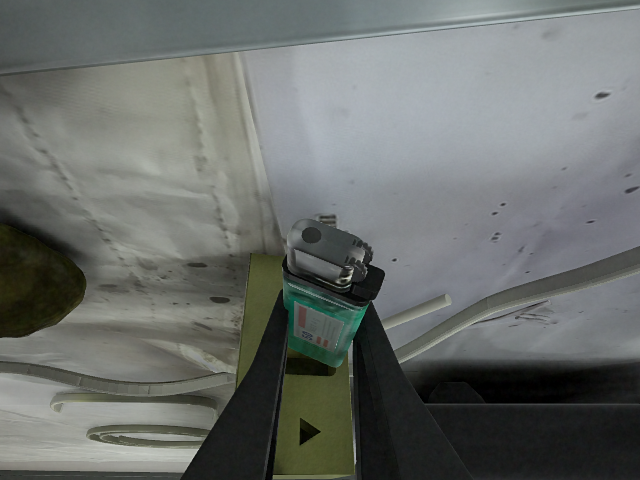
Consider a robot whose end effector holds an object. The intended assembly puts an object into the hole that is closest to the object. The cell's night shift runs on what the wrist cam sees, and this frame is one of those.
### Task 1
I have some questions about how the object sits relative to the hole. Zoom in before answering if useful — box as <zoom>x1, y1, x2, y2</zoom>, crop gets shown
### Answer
<zoom>220, 170, 430, 380</zoom>
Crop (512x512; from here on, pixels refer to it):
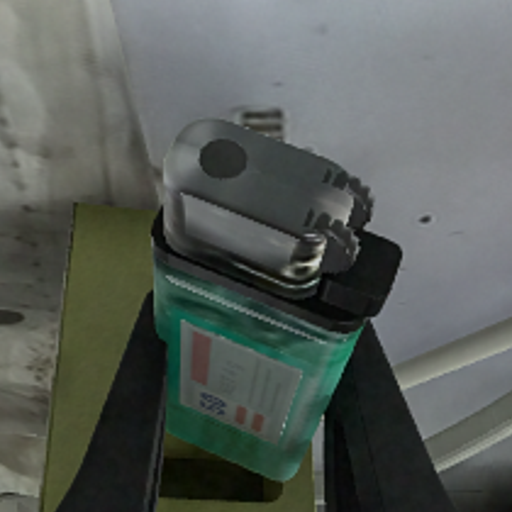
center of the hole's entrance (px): (212,467)
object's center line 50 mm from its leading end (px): (256,307)
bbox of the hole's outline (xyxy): [139, 432, 283, 502]
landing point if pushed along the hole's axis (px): (215,456)
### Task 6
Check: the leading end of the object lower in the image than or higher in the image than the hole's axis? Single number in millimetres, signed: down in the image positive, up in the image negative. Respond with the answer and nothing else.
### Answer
-1.9
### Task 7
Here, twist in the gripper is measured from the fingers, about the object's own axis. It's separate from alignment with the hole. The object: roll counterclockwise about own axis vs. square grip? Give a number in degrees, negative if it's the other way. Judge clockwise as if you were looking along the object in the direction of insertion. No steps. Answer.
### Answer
-22
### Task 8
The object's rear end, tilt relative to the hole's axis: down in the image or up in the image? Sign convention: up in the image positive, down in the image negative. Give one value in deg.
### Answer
-2
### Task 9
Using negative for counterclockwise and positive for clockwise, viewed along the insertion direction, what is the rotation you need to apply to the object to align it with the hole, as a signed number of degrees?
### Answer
-23°
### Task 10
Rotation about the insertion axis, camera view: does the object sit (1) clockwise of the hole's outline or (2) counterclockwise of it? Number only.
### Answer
1
